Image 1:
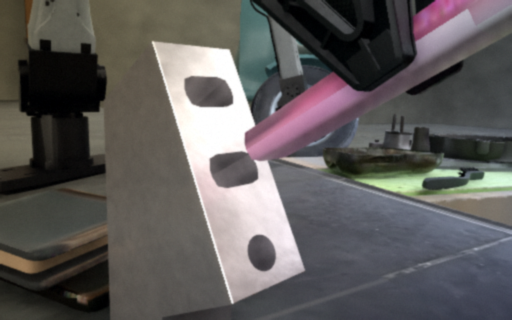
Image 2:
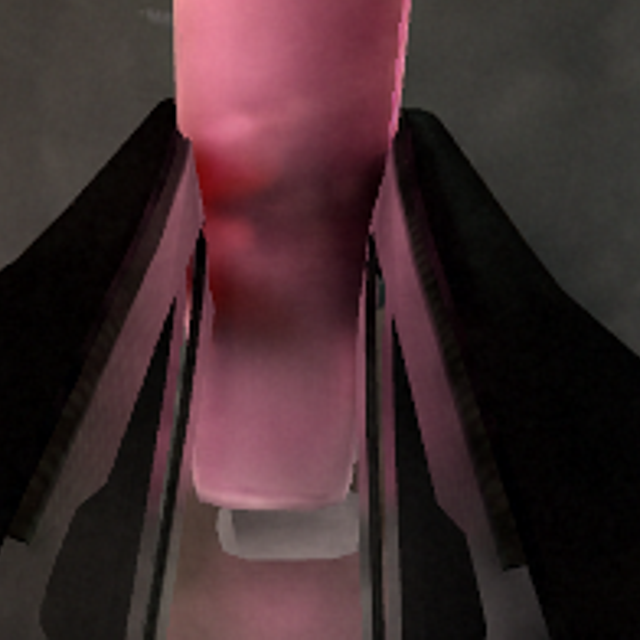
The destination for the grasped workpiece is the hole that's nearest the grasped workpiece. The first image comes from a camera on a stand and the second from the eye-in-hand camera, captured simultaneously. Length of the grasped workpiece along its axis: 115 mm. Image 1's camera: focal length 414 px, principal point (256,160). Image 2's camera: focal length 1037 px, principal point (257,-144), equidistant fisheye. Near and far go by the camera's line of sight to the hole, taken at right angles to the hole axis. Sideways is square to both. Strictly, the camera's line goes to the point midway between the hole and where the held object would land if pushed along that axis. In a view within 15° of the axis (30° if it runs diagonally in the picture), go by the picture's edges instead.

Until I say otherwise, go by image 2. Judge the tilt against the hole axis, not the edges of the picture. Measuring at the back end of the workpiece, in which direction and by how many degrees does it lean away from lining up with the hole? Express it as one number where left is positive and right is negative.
-4°

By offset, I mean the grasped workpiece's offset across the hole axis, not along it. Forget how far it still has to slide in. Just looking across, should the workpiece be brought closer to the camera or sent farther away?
farther away

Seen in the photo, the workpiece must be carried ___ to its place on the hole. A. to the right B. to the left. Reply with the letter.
A

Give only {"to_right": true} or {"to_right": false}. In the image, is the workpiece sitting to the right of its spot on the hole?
{"to_right": false}
